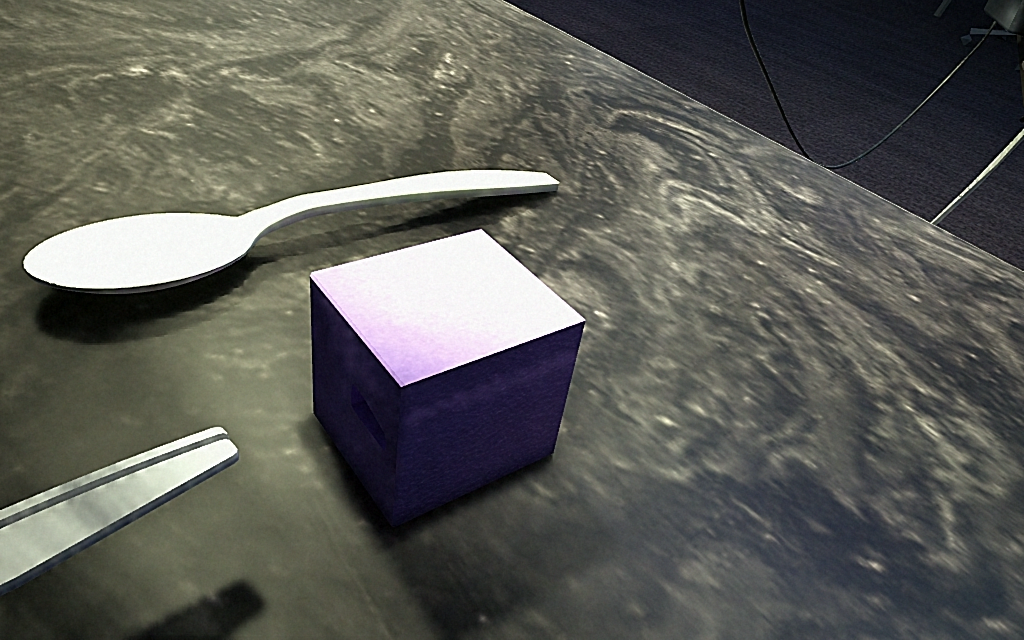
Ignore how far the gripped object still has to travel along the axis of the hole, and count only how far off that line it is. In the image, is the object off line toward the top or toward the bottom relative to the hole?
Toward the top
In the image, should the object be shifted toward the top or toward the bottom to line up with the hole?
Toward the bottom
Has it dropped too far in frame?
No
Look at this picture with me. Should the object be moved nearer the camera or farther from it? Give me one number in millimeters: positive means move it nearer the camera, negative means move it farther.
+2 mm
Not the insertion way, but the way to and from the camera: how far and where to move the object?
2 mm closer to the camera
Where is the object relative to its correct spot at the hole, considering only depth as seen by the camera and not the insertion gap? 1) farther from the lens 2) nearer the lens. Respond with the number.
1
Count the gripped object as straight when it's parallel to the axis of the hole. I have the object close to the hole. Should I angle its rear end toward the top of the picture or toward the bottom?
Top
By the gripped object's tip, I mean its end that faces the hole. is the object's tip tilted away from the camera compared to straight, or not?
yes
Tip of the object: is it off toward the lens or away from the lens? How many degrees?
Away from the lens, 6°
